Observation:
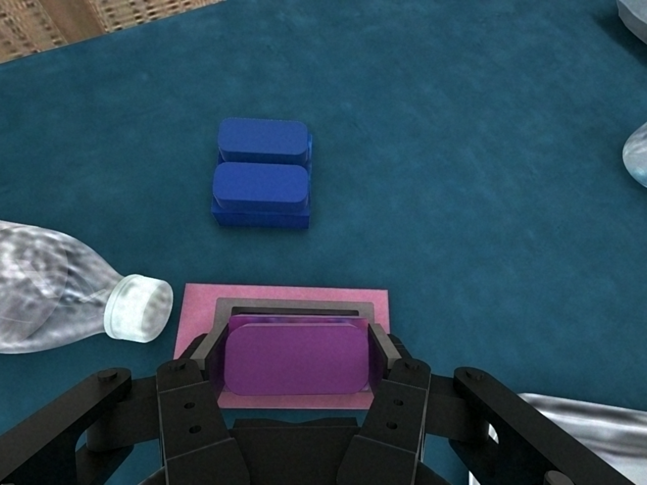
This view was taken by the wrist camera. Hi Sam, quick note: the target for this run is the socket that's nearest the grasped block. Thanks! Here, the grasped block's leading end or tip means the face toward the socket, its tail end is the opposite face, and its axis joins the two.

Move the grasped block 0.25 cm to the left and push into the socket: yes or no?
No. Tilt the grasped block's tail end 9° toward the top of the picture, pivoting on its leading end. Then make that move, and push it straight in.
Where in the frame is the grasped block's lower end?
(299, 346)
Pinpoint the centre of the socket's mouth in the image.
(294, 344)
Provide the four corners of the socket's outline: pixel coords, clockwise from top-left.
(231, 306), (358, 309), (360, 383), (223, 381)
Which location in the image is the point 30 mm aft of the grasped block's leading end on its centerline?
(299, 357)
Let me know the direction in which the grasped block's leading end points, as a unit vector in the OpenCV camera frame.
[-0.07, 0.18, 0.98]
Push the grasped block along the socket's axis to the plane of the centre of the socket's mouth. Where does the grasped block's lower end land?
(299, 347)
